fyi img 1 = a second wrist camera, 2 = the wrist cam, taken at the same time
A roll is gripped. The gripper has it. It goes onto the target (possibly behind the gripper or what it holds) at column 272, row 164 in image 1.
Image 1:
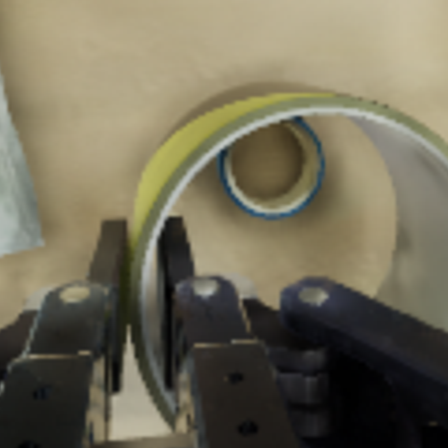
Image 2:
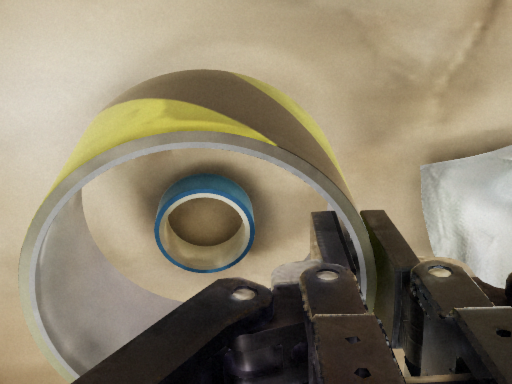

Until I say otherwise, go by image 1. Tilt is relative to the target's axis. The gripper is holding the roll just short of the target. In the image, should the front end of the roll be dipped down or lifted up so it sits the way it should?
down
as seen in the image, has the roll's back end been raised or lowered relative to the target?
it's been lowered.
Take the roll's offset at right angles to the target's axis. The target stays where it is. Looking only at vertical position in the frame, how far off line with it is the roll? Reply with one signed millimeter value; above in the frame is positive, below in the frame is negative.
-16.0 mm
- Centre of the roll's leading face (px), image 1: (274, 221)
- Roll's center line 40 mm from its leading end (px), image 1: (310, 271)
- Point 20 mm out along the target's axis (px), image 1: (286, 174)
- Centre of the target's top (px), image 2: (204, 232)
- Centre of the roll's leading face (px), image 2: (206, 202)
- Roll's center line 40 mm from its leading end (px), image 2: (202, 270)
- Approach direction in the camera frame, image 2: [-0.05, -0.48, 0.88]
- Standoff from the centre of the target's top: 7.2 mm
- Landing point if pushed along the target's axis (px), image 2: (206, 191)
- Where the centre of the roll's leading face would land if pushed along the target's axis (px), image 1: (270, 215)
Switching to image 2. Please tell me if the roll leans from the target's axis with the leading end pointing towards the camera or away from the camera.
Away
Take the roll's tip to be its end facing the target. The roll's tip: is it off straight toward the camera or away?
Away, by 3°.
